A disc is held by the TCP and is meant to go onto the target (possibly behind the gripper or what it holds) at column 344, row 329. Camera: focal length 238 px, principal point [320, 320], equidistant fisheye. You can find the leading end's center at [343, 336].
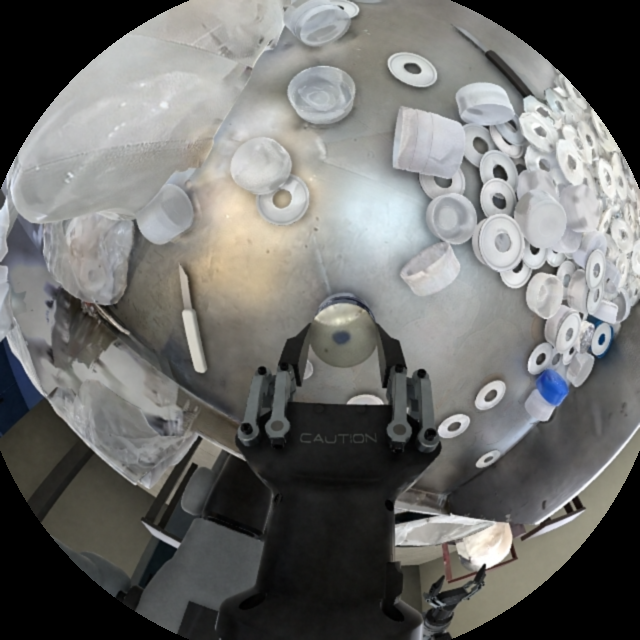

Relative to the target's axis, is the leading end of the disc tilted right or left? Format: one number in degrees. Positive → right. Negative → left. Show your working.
Leading end at [343, 336]
10 mm back along its center line: [343, 341]
If it were straight, that would be at [343, 341]
The difference has a component of 0.1 px left
At about 1.26 px/mm, that's 0.1 / 1.26 = 0.1 mm
Its back end leans asin(0.1 / 10) = 1° that way, so its leading end points right
So: 1
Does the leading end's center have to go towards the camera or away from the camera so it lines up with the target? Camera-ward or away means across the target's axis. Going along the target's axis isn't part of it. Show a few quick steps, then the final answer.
Leading end at [343, 336], target at [344, 329]
Gap along the axis ≈ 28.4 mm
Pushed straight on, it lands at [343, 323]
Its miss has a component of 5.9 px towards the camera
Scale that way ≈ 0.98 px/mm
Offset = 5.9 / 0.98 = 6.0 mm
So: away
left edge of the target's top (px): [311, 328]
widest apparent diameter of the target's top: 65 px
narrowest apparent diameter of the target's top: 59 px
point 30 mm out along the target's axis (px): [343, 343]
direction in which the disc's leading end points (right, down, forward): [0.11, -0.31, 0.95]
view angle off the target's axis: 24°
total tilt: 4°
